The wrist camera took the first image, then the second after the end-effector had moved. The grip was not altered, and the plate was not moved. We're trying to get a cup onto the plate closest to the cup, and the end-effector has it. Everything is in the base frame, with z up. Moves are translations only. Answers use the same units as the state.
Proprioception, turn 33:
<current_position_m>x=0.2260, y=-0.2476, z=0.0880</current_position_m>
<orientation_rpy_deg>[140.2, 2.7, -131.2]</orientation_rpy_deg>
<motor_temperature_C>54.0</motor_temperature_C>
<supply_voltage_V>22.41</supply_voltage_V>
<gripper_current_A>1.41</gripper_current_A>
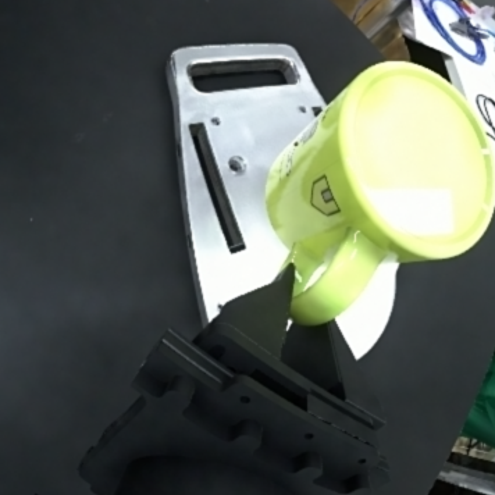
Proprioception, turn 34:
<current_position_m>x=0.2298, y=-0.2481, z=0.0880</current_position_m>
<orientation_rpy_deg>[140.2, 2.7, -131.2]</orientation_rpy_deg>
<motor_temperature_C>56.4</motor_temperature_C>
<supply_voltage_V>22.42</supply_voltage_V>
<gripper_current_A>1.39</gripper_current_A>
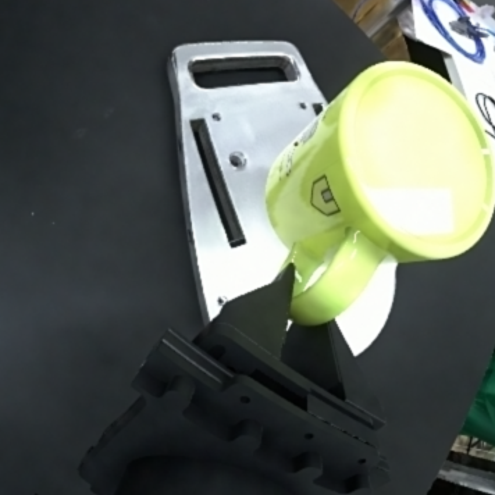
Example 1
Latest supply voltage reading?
22.42 V
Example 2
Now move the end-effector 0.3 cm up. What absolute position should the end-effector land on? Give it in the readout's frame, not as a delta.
x=0.2298, y=-0.2481, z=0.0910
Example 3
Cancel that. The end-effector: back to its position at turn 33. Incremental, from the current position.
x=-0.0038, y=0.0005, z=0.0000
